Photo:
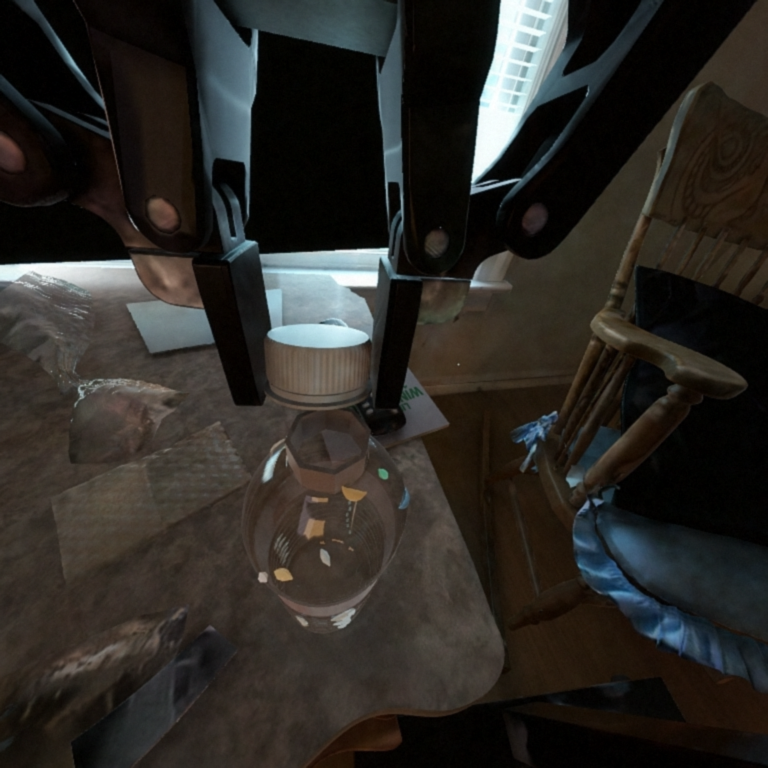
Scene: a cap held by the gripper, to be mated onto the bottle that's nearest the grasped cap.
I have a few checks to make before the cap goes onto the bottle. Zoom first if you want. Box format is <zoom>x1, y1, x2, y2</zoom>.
<zoom>200, 290, 430, 520</zoom>
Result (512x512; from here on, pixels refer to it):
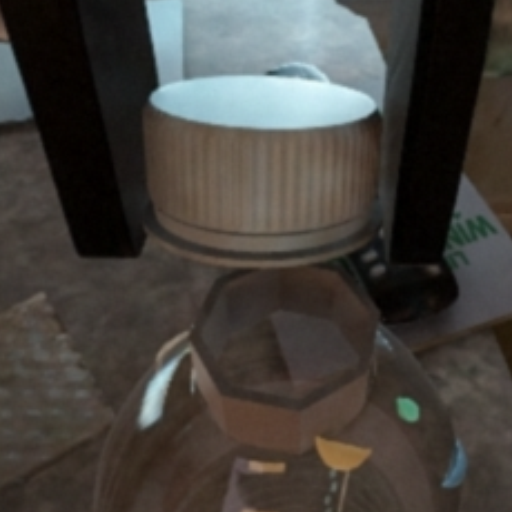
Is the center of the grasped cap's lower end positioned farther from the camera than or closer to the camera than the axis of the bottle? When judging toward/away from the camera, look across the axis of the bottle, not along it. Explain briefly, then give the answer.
Bottom at [268, 214], bottle at [288, 323]
Gap along the axis ≈ 8.2 mm
Pushed straight on, it lands at [269, 254]
Its miss has a component of 69.6 px farther from the camera
Scale that way ≈ 5.85 px/mm
Offset = 69.6 / 5.85 = 11.9 mm
Final answer: Farther
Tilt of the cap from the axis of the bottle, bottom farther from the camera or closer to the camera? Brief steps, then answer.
Bottom at [268, 214]
10 mm back along its center line: [267, 142]
If it were straight, that would be at [266, 156]
The difference has a component of 18.8 px farther from the camera
At about 5.14 px/mm, that's 18.8 / 5.14 = 3.7 mm
Its top leans asin(3.7 / 10) = 22° that way, so its bottom points closer to the camera
Final answer: Closer
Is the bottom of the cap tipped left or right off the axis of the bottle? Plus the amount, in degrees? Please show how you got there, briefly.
Bottom at [268, 214]
10 mm back along its center line: [267, 142]
If it were straight, that would be at [266, 156]
The difference has a component of 1.1 px right
At about 8.28 px/mm, that's 1.1 / 8.28 = 0.1 mm
Its top leans asin(0.1 / 10) = 1° that way, so its bottom points left
Final answer: Left, 1 degree
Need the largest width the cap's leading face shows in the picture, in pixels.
240 px
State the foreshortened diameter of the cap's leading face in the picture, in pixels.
96 px
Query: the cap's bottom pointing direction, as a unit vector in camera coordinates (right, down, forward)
[-0.09, 0.92, 0.39]
